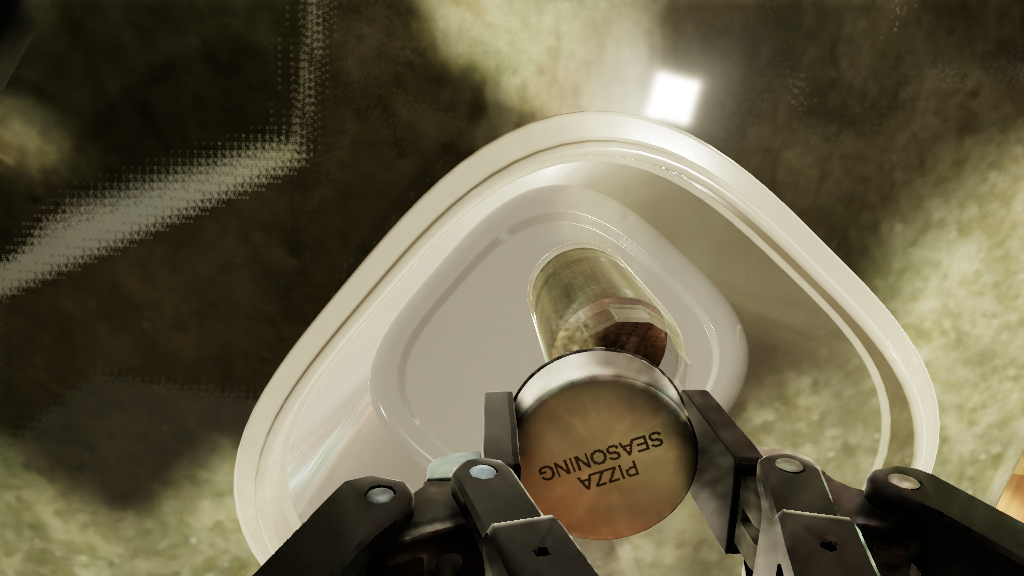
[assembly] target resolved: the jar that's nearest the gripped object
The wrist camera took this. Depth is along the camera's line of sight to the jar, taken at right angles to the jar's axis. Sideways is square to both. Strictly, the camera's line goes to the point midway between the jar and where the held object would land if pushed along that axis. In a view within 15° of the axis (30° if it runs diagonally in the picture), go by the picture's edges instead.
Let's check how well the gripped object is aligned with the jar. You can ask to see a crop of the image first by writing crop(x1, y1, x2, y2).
crop(400, 196, 780, 576)
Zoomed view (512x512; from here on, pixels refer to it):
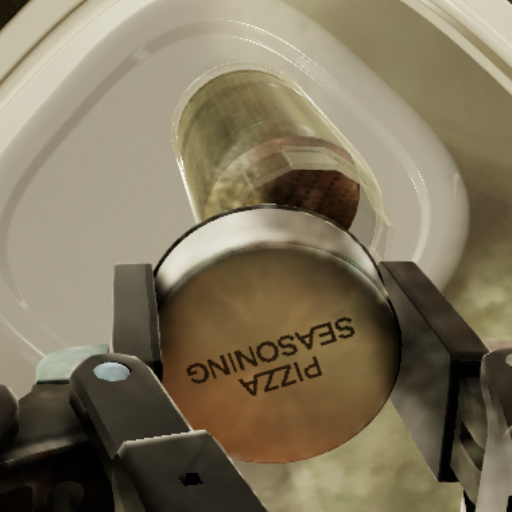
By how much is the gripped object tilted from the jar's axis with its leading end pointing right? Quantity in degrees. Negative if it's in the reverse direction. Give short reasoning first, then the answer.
Leading end at (264, 314)
10 mm back along its center line: (270, 344)
If it were straight, that would be at (275, 343)
The difference has a component of 4.4 px left
At about 5.77 px/mm, that's 4.4 / 5.77 = 0.8 mm
Its rear end leans asin(0.8 / 10) = 5° that way, so its leading end points right
So: +5
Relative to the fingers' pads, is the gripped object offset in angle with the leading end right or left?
Right
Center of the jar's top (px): (306, 246)
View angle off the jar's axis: 29°
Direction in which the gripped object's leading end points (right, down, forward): [0.01, -0.31, 0.95]
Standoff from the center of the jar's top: 22.5 mm
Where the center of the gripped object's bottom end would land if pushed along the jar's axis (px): (243, 260)
